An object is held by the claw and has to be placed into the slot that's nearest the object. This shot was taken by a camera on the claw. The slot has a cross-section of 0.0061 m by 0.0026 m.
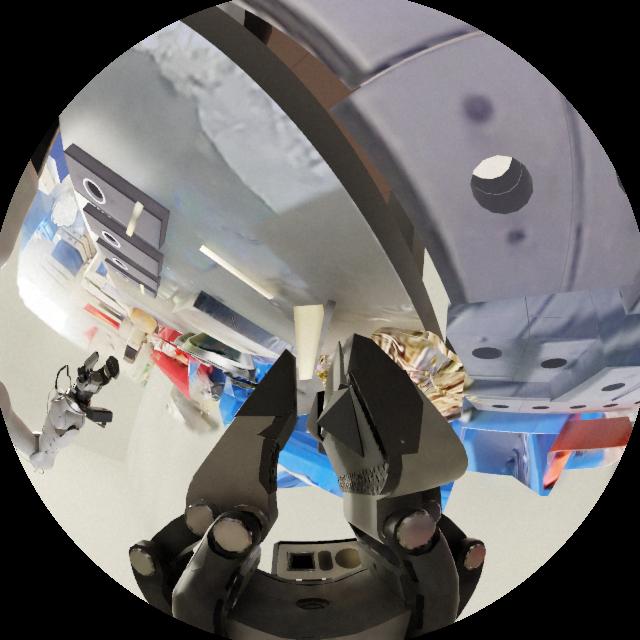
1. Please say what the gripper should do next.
Swing the object's back end 4° down in the image, pivoting on its leading end. Turn it 25° clockwise, as seen from its back end. Shift the object 2.5 mm left and 4.4 mm down in the image. Then guide it straight in.

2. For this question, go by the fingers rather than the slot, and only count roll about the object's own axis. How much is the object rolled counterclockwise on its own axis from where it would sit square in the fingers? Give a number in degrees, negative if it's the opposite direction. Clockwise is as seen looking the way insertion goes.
7

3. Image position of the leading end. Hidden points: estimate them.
[305, 377]

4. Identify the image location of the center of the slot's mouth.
[300, 391]

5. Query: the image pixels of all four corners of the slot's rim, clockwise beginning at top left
[296, 387], [306, 390], [304, 395], [294, 391]

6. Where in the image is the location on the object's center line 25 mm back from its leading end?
[305, 363]

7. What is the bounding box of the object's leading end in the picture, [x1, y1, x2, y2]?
[299, 374, 311, 379]

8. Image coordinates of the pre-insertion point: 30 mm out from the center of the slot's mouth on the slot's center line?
[299, 387]

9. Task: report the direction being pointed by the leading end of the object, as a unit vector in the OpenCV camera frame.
[-0.07, 0.42, 0.90]

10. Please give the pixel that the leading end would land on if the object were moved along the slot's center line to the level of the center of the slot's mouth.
[304, 384]

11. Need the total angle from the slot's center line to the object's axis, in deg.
4
